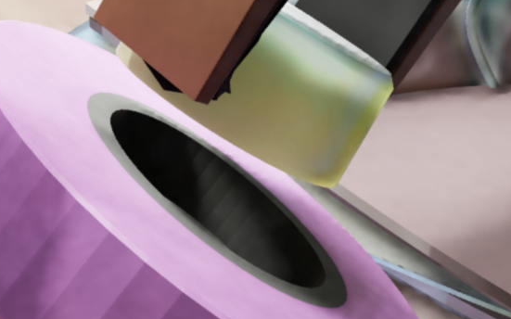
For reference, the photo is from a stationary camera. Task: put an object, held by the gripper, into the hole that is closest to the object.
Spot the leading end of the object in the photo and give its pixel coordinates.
(227, 115)
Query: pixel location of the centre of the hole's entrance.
(219, 195)
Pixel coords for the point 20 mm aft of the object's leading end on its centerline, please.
(283, 25)
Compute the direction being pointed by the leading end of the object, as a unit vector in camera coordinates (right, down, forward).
[-0.52, 0.84, 0.15]
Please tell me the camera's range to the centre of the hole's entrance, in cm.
23.8 cm
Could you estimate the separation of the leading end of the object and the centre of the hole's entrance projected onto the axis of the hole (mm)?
12.3 mm
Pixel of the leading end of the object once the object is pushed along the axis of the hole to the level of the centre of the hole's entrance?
(188, 165)
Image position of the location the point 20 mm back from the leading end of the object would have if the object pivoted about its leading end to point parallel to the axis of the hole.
(292, 32)
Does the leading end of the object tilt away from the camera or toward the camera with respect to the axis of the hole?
Toward
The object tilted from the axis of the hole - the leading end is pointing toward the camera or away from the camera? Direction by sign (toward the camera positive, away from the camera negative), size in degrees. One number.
+3
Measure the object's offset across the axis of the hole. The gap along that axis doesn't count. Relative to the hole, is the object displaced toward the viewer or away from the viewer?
Away from the viewer
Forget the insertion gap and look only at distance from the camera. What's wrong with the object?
Too far from the camera.
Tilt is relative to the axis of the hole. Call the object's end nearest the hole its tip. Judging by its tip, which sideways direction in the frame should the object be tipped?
Left
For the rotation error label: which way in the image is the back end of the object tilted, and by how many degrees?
Left, 6°
